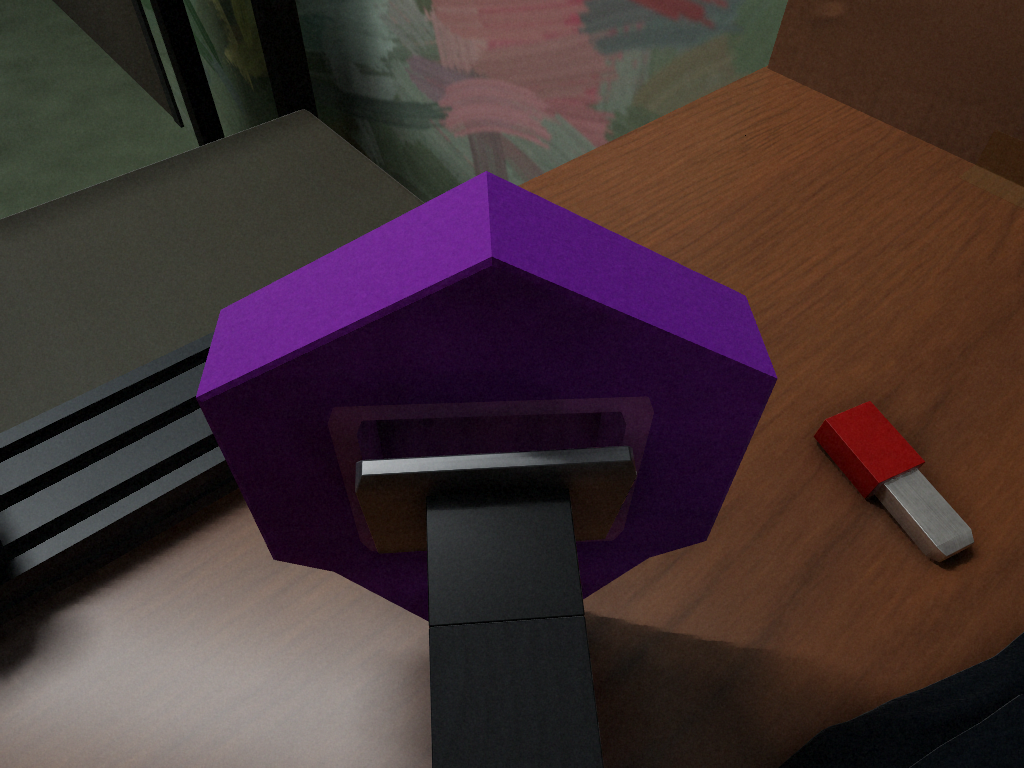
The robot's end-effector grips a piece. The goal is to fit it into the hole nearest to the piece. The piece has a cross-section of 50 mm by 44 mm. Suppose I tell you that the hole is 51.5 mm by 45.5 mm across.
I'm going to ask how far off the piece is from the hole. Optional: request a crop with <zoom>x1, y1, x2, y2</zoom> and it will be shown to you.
<zoom>190, 170, 760, 740</zoom>
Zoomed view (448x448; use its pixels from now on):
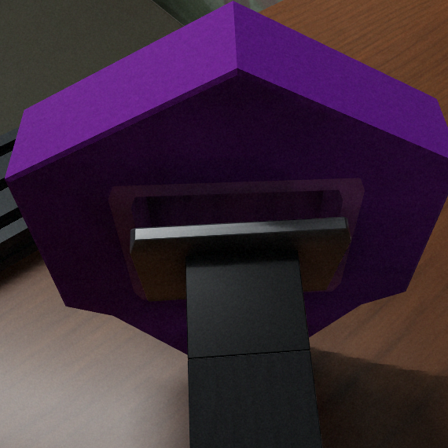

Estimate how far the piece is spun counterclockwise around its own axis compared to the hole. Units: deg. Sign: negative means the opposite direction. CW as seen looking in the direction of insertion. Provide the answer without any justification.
-1
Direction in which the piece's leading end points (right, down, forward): [-0.08, -0.87, 0.49]

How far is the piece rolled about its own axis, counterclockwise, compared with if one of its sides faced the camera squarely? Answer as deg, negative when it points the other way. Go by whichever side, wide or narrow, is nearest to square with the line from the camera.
-3
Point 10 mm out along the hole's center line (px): (239, 279)

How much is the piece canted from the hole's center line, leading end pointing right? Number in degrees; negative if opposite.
-1
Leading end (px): (238, 251)
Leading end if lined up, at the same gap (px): (238, 260)
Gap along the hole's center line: 4.3 mm
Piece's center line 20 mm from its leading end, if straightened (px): (242, 324)
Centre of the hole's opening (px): (238, 246)
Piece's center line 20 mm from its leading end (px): (244, 330)

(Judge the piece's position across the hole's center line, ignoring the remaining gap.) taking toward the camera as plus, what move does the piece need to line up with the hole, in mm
-4.0 mm

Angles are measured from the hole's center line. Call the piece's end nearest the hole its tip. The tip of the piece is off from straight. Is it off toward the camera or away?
toward

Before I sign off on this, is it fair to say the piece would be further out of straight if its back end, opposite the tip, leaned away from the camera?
Yes
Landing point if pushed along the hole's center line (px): (237, 237)
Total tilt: 11°
